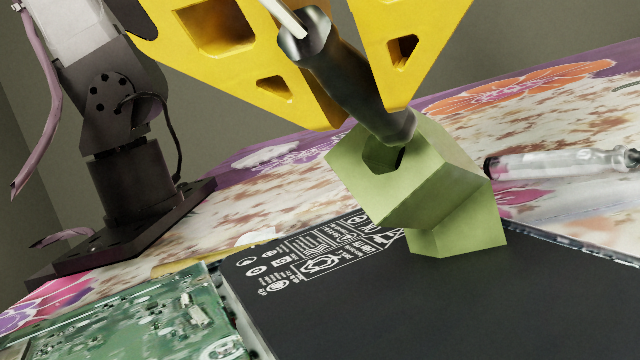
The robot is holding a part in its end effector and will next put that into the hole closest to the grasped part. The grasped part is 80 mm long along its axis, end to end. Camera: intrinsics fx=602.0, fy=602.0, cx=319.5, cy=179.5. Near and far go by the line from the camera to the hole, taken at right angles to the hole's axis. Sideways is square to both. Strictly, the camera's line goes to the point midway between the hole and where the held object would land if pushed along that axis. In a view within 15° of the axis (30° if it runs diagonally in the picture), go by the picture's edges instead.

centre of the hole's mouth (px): (383, 152)
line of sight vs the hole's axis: 24°
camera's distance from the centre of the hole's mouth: 14.9 cm
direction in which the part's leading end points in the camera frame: [0.40, 0.21, 0.89]
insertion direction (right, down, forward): [0.47, 0.09, 0.88]
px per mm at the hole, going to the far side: 3.7
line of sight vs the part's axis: 24°
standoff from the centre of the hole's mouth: 10 mm
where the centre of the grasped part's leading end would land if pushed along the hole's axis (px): (412, 134)
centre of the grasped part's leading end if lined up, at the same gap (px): (367, 146)
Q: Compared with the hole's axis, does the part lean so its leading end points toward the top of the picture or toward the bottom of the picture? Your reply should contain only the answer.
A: down
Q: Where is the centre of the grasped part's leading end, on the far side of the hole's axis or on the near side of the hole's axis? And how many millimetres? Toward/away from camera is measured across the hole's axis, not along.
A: 5 mm to the near side
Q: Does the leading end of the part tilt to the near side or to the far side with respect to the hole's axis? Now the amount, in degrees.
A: 1° to the far side
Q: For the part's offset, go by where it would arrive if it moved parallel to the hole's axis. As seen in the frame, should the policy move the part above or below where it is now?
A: Below
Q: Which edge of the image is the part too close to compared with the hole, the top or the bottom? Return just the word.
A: top
